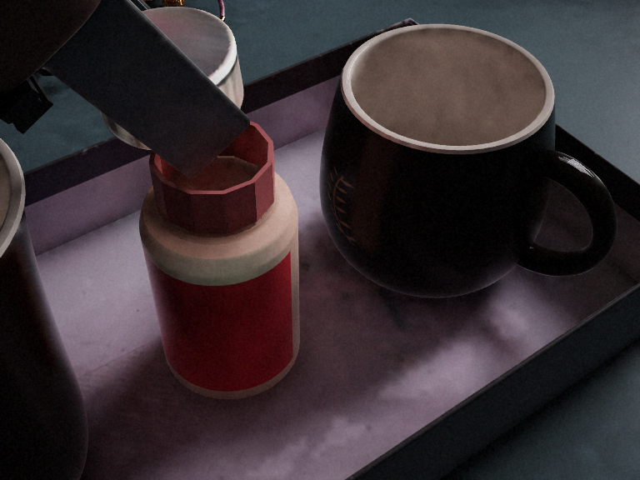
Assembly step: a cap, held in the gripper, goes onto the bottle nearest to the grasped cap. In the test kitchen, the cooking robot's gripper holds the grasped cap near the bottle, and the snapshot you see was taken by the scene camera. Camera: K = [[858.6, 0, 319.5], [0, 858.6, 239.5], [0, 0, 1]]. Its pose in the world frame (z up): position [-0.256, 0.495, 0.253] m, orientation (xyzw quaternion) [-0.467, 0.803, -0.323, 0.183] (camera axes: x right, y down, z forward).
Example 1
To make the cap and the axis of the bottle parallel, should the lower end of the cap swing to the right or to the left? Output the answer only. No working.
left
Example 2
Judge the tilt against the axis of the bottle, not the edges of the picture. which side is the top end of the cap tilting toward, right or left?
left
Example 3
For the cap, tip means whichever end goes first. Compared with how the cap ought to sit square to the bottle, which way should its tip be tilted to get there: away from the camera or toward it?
Toward it
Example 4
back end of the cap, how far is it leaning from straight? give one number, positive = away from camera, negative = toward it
-3°
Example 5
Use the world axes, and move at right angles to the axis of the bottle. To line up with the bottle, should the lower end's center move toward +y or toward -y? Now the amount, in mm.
2.9 mm -y
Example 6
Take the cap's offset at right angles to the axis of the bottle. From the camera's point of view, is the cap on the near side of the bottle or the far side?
The far side.
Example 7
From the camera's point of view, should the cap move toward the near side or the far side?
Toward the near side.
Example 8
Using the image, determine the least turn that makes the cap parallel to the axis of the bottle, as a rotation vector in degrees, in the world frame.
[5, 1, 0]
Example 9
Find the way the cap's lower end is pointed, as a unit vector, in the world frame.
[0.02, -0.09, -1.00]
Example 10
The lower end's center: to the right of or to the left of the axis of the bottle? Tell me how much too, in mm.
8.9 mm left
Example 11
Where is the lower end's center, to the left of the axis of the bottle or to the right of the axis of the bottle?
left
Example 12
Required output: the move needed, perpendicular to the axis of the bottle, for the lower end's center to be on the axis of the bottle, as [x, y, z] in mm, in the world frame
[-18.6, -2.9, 0.0]
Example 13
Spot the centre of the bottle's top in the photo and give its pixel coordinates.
(211, 152)
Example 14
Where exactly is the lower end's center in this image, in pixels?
(173, 102)
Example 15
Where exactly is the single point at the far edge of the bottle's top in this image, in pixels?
(206, 113)
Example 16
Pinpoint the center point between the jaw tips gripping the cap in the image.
(176, 97)
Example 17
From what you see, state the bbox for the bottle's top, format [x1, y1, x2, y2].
[149, 113, 273, 194]
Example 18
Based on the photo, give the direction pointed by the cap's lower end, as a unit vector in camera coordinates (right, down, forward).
[0.06, 0.64, 0.77]
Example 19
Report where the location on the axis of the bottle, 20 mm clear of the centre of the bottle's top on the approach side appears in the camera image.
(205, 94)
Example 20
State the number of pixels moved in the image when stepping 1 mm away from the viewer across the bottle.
2.3
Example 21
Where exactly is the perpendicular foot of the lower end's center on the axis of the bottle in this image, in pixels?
(209, 135)
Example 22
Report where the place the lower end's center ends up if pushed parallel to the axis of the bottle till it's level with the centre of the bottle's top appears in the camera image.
(175, 119)
